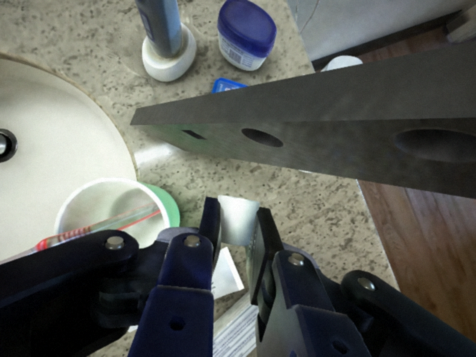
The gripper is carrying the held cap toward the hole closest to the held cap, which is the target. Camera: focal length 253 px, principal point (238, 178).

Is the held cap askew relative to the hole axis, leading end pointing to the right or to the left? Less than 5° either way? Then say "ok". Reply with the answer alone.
left

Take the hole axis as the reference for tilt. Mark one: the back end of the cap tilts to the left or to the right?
right

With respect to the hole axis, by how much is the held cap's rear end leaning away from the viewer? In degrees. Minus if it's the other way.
-1

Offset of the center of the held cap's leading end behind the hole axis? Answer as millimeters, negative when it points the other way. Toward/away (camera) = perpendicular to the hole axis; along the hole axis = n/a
3

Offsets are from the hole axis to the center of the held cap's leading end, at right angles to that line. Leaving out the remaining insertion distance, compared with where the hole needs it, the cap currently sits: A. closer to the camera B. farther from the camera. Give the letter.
B

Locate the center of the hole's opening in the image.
(262, 138)

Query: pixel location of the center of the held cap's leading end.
(239, 198)

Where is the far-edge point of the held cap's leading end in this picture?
(239, 199)

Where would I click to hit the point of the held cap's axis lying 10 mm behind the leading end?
(235, 221)

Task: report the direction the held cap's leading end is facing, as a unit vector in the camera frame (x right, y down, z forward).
[0.18, -0.98, 0.11]

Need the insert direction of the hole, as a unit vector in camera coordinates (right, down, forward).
[0.35, -0.93, 0.09]

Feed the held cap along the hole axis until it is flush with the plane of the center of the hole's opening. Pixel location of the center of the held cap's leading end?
(261, 139)

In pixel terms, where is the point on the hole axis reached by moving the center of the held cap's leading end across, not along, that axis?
(239, 198)

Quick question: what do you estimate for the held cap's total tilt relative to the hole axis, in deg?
10°

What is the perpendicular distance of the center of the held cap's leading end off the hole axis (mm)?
3 mm
